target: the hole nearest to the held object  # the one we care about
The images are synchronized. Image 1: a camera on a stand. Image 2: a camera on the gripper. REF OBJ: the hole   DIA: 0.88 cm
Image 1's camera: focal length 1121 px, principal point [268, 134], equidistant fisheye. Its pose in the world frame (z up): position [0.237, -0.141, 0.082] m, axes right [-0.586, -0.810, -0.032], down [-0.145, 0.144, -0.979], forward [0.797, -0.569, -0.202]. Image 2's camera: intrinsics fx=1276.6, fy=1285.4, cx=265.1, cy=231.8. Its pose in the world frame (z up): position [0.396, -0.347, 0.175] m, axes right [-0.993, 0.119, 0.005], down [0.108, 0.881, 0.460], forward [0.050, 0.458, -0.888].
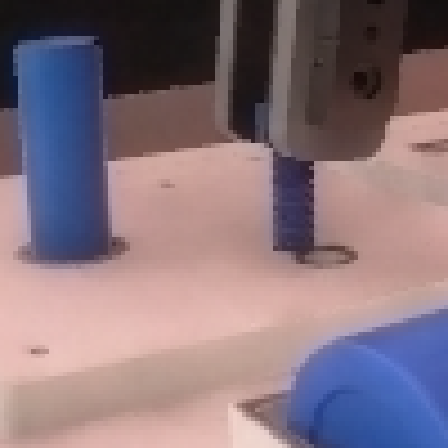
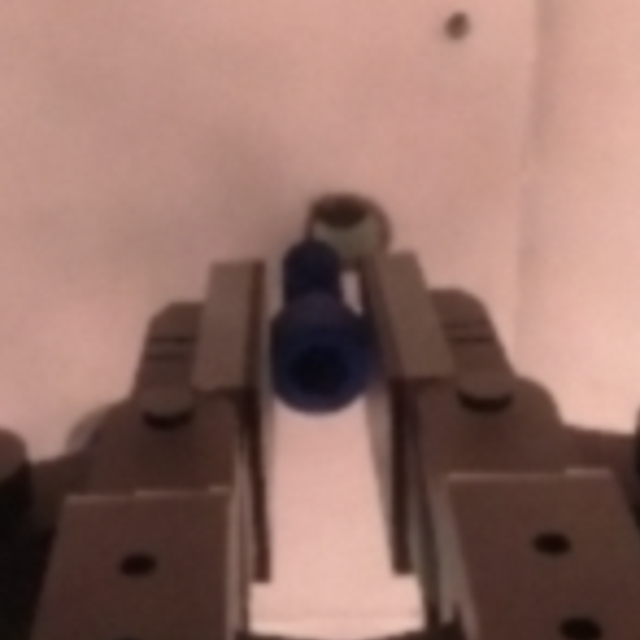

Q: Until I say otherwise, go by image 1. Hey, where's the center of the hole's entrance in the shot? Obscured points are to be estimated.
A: [325, 255]
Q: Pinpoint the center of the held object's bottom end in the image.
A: [293, 246]
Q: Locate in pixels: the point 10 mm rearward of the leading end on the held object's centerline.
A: [292, 195]
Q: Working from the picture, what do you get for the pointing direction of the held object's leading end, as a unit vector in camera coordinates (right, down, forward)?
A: [0.01, 0.98, 0.19]
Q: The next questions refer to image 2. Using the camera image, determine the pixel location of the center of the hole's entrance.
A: [345, 233]
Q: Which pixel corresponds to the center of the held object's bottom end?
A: [310, 263]
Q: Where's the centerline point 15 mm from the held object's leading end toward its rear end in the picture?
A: [314, 317]
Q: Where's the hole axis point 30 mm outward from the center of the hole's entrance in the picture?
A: [361, 352]
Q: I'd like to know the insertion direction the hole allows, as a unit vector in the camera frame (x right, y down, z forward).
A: [0.00, -0.46, 0.89]
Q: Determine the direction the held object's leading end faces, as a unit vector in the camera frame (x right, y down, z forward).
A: [0.00, -0.44, 0.90]
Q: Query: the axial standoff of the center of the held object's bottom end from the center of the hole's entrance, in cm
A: 0.12
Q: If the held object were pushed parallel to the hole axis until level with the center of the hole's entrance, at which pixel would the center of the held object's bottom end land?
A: [310, 259]
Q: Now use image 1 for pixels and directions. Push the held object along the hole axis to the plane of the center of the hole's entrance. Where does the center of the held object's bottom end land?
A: [293, 252]
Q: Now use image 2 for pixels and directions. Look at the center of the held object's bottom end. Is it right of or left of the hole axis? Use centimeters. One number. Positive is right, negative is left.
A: -0.52
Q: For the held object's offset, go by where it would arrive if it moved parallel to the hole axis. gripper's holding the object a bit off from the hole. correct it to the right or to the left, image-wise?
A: to the right
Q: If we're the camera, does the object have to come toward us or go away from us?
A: toward us
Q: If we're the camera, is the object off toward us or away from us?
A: away from us
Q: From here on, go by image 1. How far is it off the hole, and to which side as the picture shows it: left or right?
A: 5.9 mm to the left
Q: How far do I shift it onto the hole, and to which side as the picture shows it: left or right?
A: 5.9 mm to the right
